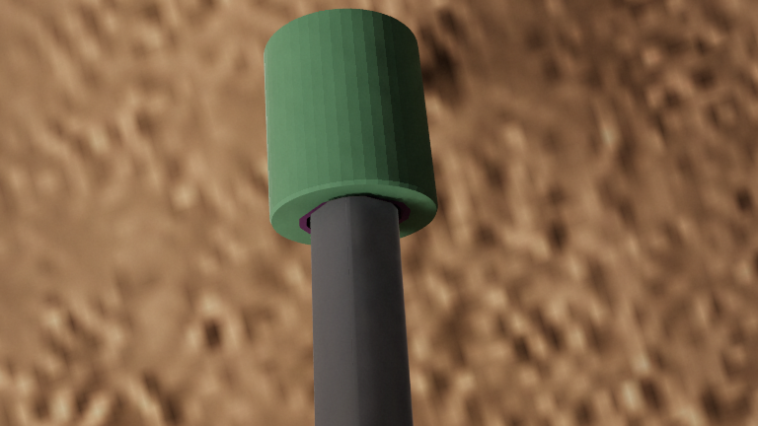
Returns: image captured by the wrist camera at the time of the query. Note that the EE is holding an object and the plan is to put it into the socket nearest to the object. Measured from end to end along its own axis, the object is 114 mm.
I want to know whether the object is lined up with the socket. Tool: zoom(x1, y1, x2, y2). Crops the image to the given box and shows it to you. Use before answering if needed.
zoom(90, 16, 500, 426)
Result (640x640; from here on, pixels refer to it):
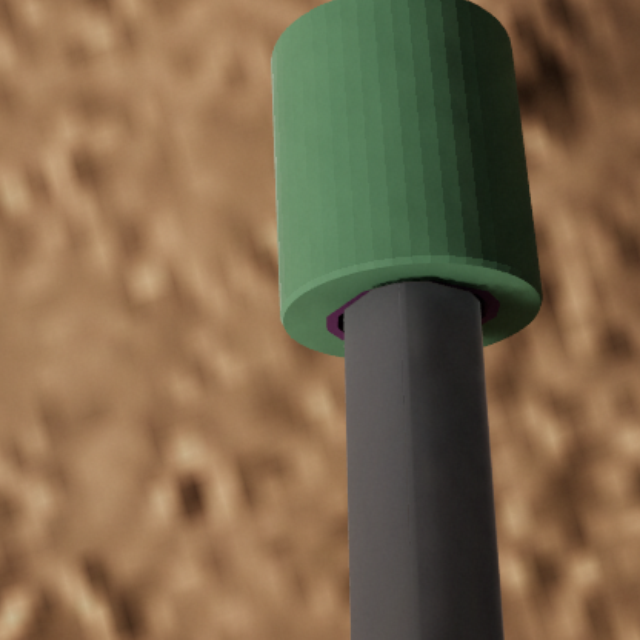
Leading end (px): (411,312)
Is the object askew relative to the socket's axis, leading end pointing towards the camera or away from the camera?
Away
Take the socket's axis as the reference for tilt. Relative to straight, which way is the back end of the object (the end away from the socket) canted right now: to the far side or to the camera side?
Camera side
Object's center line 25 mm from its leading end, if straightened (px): (433,590)
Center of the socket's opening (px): (412,316)
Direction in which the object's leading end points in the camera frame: [-0.06, -0.91, 0.42]
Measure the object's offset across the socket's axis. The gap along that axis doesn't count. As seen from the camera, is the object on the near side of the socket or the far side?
near
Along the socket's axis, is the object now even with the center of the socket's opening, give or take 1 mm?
Yes
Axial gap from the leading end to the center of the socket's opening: 1 mm
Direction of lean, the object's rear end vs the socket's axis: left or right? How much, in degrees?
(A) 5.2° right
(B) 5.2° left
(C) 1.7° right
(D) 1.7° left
D
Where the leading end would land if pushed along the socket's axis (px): (410,304)
